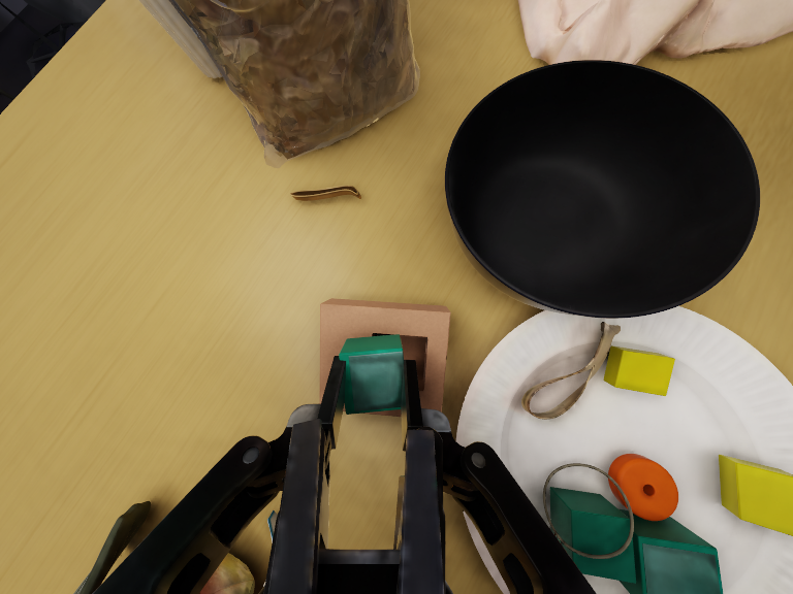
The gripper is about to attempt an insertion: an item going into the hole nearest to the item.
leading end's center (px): (375, 362)
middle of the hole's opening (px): (398, 362)
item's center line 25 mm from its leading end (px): (373, 382)
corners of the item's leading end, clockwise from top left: (346, 338), (400, 333), (403, 385), (351, 390)
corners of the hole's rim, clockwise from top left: (371, 332), (428, 337), (424, 391), (369, 386)
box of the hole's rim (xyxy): [369, 332, 428, 391]
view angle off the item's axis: 24°
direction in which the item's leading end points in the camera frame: [-0.05, -0.15, 0.99]
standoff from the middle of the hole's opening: 9 mm
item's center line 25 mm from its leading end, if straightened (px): (368, 382)
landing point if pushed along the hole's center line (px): (377, 357)
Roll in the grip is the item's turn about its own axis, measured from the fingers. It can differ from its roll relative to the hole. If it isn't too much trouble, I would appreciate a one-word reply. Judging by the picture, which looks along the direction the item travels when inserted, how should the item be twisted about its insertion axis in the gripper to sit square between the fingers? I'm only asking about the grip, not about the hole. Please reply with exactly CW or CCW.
CW
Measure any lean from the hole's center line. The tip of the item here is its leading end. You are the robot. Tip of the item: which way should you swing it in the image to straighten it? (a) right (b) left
a
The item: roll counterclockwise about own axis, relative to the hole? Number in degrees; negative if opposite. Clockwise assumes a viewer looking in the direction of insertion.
7
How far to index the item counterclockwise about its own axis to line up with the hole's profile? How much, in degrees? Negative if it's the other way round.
-7
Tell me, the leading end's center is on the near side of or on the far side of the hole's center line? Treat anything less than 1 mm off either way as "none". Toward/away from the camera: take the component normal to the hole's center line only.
none
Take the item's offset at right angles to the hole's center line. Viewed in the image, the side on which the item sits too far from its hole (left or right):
Left
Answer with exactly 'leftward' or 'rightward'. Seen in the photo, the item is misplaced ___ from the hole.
leftward
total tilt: 7°
